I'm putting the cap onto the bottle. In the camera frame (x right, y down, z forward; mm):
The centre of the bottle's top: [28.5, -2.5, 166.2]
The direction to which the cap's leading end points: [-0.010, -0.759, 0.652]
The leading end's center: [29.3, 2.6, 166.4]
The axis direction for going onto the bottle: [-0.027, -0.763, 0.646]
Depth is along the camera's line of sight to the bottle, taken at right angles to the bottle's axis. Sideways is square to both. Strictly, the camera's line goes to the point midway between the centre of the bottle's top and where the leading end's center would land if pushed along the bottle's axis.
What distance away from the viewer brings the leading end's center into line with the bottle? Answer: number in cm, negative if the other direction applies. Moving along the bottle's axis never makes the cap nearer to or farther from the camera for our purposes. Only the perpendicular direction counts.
-0.3
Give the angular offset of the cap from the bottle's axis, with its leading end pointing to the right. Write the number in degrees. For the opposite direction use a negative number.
+1
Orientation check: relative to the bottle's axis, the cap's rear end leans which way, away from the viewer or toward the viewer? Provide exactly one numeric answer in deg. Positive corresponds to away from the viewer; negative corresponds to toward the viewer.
-1
